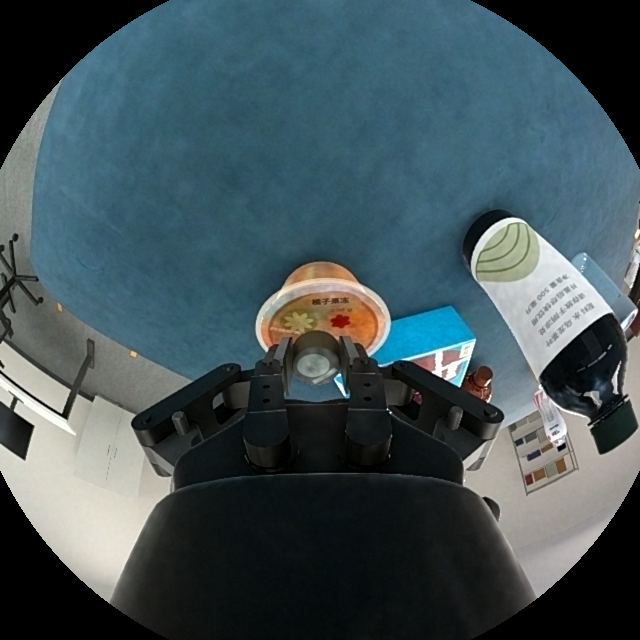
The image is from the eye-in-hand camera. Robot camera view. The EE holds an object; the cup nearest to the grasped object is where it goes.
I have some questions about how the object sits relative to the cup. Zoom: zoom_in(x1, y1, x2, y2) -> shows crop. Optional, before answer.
zoom_in(160, 180, 410, 430)
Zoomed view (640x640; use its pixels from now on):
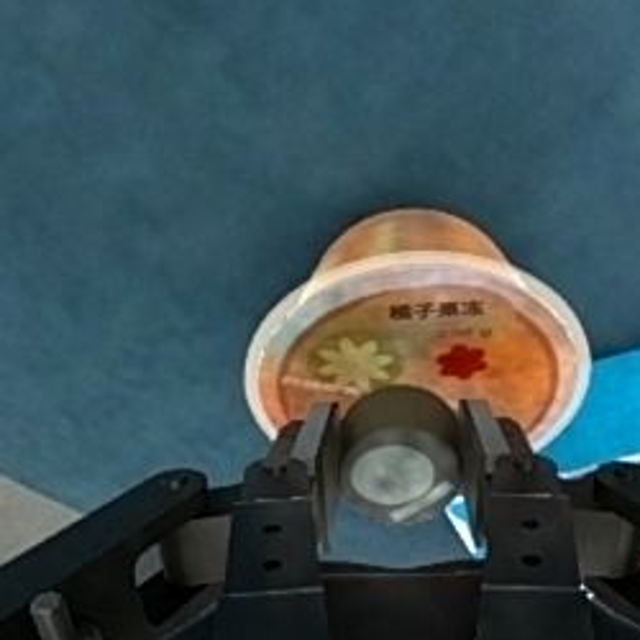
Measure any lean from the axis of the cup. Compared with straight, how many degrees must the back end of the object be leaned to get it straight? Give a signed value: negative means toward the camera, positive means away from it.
+18.1°
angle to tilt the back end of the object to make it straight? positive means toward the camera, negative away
-18.1°
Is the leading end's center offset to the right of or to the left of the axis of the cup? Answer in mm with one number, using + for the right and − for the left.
-4.6
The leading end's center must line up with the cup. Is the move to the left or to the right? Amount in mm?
4.6 mm right
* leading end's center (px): [399, 436]
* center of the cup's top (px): [415, 400]
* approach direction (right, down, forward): [-0.04, -0.72, 0.69]
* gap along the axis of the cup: 11.6 mm
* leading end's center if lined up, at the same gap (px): [418, 436]
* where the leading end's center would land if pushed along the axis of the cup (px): [398, 400]
